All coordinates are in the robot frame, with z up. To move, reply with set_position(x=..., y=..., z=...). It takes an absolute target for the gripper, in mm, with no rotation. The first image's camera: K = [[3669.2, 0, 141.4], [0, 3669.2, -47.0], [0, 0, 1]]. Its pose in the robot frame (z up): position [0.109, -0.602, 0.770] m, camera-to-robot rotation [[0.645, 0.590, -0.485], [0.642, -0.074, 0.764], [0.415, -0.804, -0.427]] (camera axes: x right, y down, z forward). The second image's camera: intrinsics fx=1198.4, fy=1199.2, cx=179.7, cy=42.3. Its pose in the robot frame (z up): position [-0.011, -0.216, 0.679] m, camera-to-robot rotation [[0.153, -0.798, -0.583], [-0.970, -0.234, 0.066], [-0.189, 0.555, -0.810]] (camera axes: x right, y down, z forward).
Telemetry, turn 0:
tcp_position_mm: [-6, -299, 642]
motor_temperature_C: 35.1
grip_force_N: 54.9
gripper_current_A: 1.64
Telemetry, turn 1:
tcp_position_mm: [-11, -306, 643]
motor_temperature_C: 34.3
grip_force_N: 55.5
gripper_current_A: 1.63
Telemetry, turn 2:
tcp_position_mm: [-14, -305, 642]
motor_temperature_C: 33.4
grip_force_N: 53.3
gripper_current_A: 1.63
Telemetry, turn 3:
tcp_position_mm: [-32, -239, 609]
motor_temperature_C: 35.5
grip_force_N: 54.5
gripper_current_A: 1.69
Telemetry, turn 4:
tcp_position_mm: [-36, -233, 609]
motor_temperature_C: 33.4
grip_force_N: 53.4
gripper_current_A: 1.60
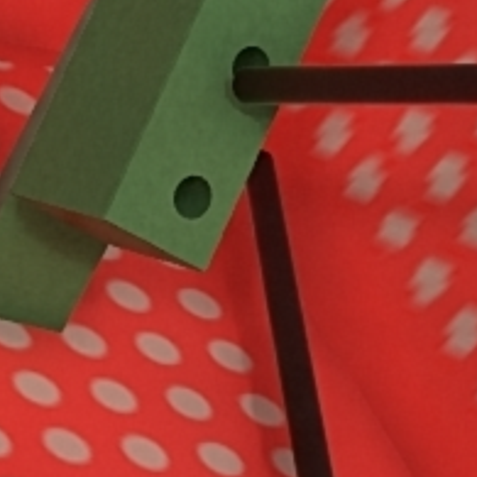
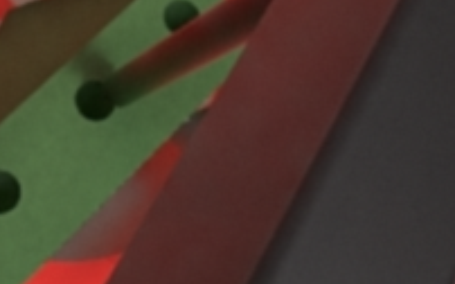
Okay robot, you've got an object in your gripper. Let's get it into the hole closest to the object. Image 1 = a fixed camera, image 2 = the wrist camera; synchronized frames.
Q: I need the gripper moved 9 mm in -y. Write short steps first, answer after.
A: Now at [-36, -233, 609]
Move by [0, -9, 0]
x: -36 + 0 = -36
y: -233 - 9 = -242
z: 609 + 0 = 609
So: set_position(x=-36, y=-242, z=609)
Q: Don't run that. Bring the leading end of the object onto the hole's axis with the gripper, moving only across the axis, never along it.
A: set_position(x=-36, y=-231, z=611)
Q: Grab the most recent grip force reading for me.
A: 53.4 N
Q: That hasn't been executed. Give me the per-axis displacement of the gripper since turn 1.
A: [-25, 73, -34]
